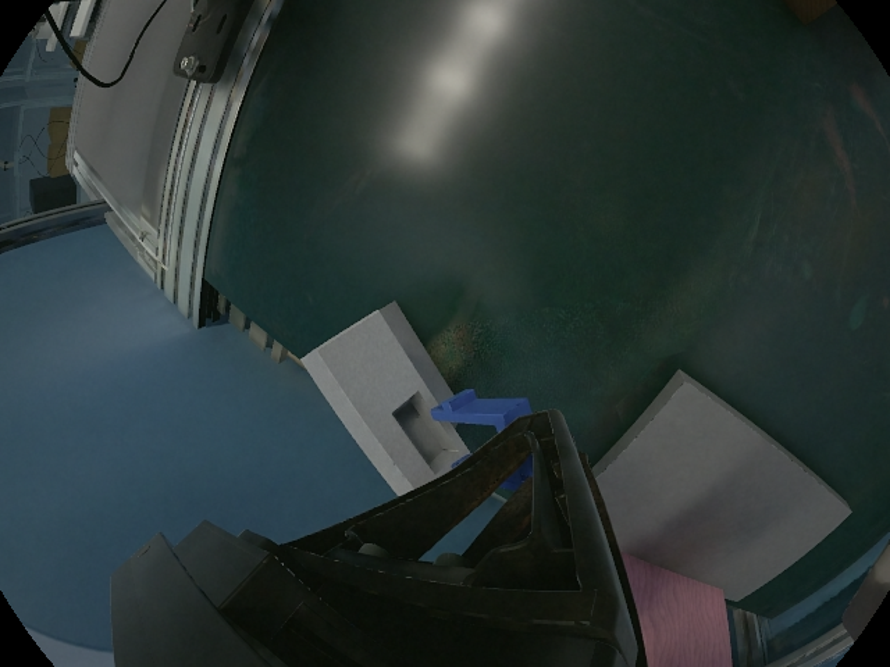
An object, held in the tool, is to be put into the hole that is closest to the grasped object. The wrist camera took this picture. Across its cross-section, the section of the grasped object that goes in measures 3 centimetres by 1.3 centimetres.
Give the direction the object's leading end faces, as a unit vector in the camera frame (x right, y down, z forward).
[-0.57, 0.15, 0.81]
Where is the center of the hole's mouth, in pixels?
[426, 433]
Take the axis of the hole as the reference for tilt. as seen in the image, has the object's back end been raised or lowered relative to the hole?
it's been lowered.
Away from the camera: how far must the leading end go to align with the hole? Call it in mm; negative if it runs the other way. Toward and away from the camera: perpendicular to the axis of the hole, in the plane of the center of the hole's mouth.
-10.9
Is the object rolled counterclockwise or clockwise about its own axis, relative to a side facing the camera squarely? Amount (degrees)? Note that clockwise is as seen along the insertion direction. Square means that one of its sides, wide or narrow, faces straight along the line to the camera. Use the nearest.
34.1° counterclockwise
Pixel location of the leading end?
[450, 436]
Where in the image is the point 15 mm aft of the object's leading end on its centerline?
[473, 440]
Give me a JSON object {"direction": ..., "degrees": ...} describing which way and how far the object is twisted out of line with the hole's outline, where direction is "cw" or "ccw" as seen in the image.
{"direction": "cw", "degrees": 12.8}
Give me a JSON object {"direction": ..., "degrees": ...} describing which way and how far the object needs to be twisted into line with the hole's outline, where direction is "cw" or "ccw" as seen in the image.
{"direction": "ccw", "degrees": 12.8}
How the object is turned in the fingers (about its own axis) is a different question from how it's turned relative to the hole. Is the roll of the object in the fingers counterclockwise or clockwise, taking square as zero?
clockwise
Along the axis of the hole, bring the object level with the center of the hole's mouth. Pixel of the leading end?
[448, 436]
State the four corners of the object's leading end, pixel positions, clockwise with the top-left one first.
[428, 410], [449, 399], [471, 460], [451, 473]
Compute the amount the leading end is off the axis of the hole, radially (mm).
11.0
